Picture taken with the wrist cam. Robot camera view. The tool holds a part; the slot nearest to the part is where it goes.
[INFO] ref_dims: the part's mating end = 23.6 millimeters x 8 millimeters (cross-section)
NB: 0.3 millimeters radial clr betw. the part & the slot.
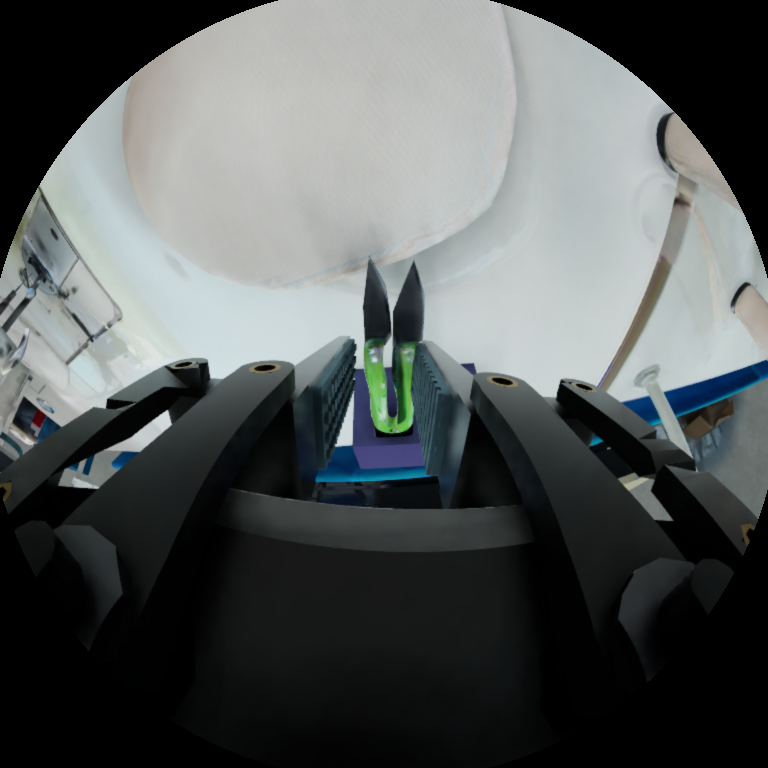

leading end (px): [393, 428]
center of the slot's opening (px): [393, 430]
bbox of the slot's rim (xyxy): [373, 423, 413, 437]
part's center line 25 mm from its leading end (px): [392, 404]
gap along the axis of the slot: 3.4 mm
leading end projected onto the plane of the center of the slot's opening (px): [393, 430]

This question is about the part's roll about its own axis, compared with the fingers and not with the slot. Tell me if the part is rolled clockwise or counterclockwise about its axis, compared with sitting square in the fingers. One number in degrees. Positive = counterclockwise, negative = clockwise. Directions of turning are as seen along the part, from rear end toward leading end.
2

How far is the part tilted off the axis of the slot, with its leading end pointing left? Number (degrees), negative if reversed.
0

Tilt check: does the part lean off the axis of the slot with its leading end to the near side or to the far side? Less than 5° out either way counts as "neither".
neither
